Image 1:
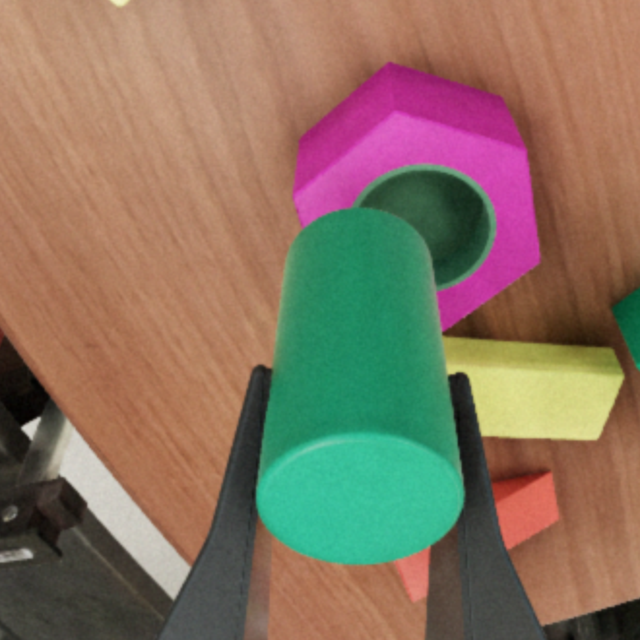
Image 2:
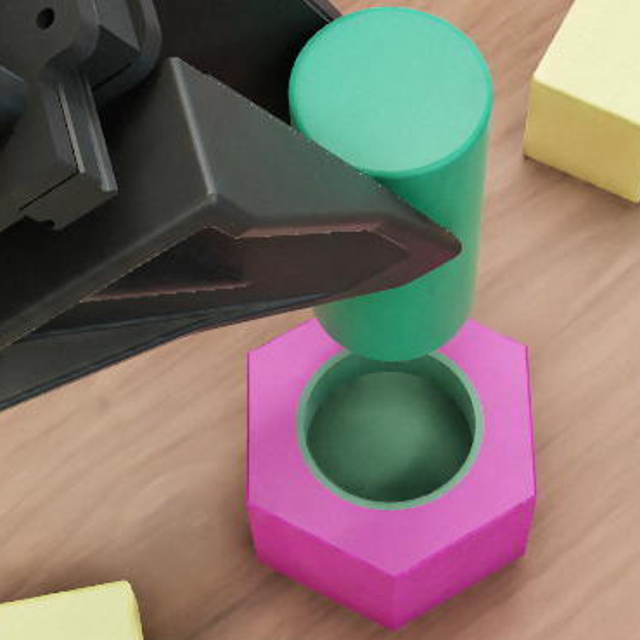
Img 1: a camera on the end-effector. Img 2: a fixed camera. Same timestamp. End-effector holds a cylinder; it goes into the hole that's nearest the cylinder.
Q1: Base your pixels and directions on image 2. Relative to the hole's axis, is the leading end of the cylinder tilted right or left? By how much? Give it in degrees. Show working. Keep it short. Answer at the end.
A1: Leading end at (391, 288)
50 mm back along its center line: (397, 129)
If it were straight, that would be at (393, 130)
The difference has a component of 3.8 px right
At about 6.61 px/mm, that's 3.8 / 6.61 = 0.6 mm
Its rear end leans asin(0.6 / 50) = 1° that way, so its leading end points left
Answer: Left, 1°
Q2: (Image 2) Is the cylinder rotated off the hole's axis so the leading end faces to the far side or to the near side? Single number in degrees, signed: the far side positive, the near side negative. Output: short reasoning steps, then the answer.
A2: If it were straight, the cylinder would be seen about 28° from end-on
It's seen about 29° from end-on
Its rear end leans 29 - 28 = 1° to the far side, so its leading end points to the near side
Answer: -1
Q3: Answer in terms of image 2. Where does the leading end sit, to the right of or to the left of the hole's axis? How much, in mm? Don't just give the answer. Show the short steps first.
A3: Leading end at (391, 288), hole at (389, 422)
Gap along the axis ≈ 23.5 mm
Pushed straight in, it lands at (391, 347)
Its miss has a component of 0.9 px right
Scale that way ≈ 5.29 px/mm
Offset = 0.9 / 5.29 = 0.2 mm
Answer: Right, 0.2 mm
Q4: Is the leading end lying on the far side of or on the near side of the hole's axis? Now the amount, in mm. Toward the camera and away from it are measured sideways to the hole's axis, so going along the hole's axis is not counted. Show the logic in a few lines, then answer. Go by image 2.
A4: Image 2: leading end at (391, 288), hole at (389, 422)
Image 1: leading end at (358, 270), hole at (421, 232)
Let g be the gap along the axis, d the offset away from image 2's camera, and s the offset to the right in image 2
s ≈ 0.2 mm
In image 2 it looks 24.0 mm out along the axis: 0.4 g + 0.91 d = 24.0
In image 1 it looks 5.7 mm out along the axis: 0.53 g - 0.41 d - 0.74 s = 5.7
Solving: g = 23.5 mm, d = 16.1 mm
Answer: Far side, 16.1 mm
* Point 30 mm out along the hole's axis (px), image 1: (433, 310)
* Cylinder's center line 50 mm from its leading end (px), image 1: (361, 450)
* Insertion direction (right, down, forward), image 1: [-0.03, -0.48, 0.87]
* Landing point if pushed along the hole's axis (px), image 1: (357, 211)
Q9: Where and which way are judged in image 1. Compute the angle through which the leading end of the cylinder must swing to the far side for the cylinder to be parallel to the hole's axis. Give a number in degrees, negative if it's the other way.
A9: -1
